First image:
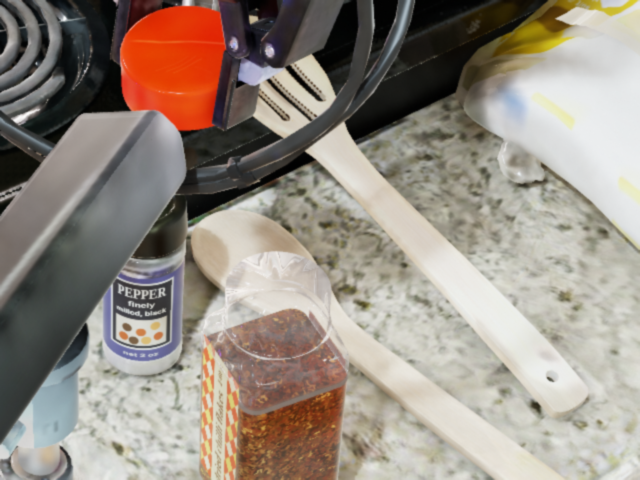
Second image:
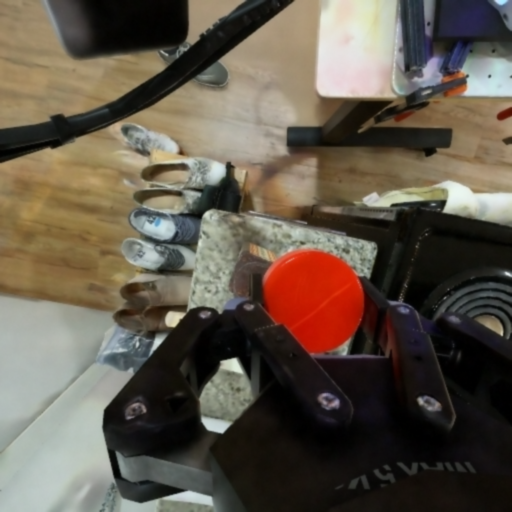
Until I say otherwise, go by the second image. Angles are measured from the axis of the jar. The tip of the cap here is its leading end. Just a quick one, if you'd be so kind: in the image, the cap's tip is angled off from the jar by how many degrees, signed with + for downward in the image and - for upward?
+6°

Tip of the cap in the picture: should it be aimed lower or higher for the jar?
higher

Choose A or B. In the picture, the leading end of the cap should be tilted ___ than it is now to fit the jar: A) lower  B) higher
B

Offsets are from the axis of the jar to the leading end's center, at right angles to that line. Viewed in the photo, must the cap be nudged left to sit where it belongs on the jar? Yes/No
Yes

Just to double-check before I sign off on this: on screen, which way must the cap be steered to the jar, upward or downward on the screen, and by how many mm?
Downward, 36.0 mm

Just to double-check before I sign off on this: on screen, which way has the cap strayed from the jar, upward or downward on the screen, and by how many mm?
Upward, 36.0 mm

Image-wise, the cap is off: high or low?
High
